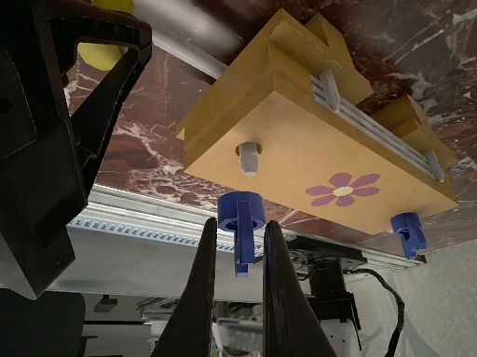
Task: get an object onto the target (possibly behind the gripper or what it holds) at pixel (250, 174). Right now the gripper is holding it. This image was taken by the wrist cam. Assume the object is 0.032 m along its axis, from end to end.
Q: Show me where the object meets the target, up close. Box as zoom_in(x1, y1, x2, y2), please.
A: zoom_in(150, 120, 280, 250)
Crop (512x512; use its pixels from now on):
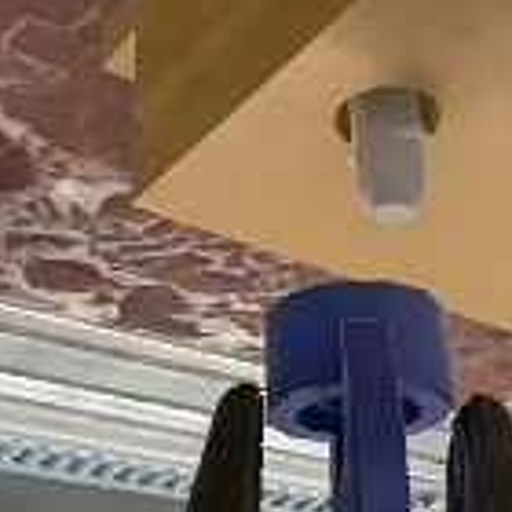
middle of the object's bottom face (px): [353, 315]
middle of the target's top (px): [393, 214]
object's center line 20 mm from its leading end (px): [363, 482]
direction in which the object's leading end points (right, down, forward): [-0.05, -0.89, 0.46]
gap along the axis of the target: 16.2 mm
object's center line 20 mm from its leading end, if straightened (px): [363, 479]
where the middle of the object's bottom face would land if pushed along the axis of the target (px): [346, 199]
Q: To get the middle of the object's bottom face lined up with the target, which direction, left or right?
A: right
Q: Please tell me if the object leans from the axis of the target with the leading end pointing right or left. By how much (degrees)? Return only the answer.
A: 0°
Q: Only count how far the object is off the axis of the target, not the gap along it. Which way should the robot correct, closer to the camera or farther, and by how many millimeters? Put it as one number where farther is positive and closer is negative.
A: +4.3 mm
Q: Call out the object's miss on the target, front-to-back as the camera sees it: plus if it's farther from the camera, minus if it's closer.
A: -4.3 mm
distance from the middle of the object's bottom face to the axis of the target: 7.2 mm
